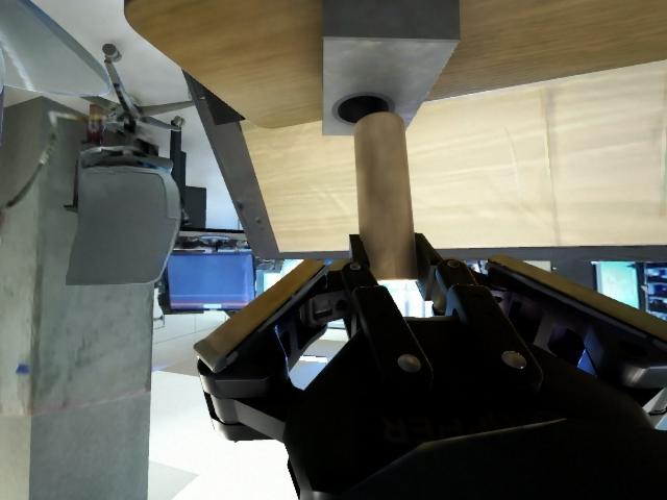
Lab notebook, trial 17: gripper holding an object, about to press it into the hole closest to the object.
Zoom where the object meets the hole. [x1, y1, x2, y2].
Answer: [200, 10, 530, 340]
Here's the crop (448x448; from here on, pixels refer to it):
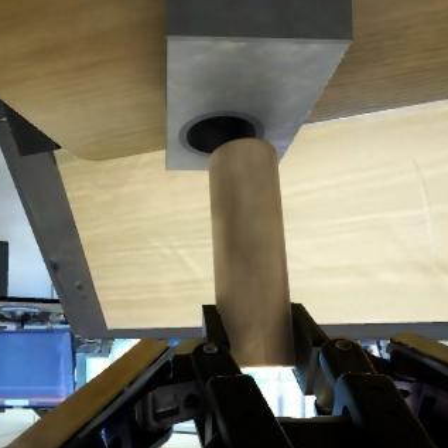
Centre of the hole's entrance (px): (220, 136)
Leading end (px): (242, 159)
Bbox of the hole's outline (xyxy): [186, 116, 256, 153]
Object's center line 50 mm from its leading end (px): (250, 271)
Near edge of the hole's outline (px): (219, 116)
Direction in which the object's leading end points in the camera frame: [-0.04, -0.98, 0.18]
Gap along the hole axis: 12.8 mm
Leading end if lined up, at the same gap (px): (221, 164)
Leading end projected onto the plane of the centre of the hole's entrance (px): (241, 130)

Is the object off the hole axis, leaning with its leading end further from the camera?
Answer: Yes

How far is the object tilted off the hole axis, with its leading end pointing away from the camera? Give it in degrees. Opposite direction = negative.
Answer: 6.5

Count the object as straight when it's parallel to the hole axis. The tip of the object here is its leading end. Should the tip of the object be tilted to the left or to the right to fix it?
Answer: The tip should be tilted to the right.

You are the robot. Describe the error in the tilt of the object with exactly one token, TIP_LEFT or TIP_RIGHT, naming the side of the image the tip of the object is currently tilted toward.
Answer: TIP_LEFT

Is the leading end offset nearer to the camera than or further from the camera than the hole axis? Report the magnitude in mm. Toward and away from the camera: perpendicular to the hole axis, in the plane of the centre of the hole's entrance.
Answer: Nearer, 3.7 mm

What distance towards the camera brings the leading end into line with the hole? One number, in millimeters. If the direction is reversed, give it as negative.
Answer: -3.7
